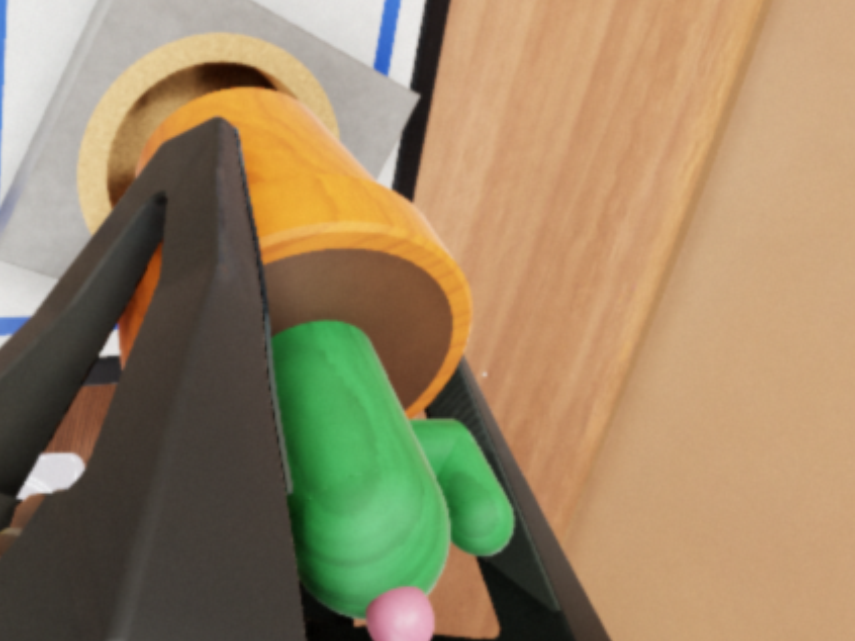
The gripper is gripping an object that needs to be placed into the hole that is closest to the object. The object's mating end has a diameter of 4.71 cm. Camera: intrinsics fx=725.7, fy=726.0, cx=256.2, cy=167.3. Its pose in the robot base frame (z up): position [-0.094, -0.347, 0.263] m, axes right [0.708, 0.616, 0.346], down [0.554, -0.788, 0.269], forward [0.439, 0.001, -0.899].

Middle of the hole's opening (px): (217, 171)
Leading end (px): (235, 174)
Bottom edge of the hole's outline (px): (219, 272)
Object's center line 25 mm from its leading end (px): (261, 245)
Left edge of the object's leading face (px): (134, 178)
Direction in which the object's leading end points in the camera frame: [-0.23, -0.55, 0.80]
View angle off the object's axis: 36 degrees
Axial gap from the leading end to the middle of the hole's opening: 8 mm
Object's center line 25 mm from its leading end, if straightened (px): (276, 210)
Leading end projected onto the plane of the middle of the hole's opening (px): (224, 165)
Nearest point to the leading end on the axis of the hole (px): (227, 181)
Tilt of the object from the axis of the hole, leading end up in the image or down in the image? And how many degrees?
17 degrees up
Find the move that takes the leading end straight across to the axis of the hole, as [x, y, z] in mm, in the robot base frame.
[-0.4, -2.2, 0.0]
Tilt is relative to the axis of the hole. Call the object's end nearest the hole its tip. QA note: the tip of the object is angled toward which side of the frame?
Right
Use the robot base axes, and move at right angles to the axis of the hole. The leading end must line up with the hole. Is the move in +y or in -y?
-y
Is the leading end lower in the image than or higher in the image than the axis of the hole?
Higher
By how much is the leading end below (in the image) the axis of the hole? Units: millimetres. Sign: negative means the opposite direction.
-1
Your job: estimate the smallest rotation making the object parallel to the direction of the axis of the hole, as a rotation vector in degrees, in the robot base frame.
[-17, -7, 0]
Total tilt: 18 degrees
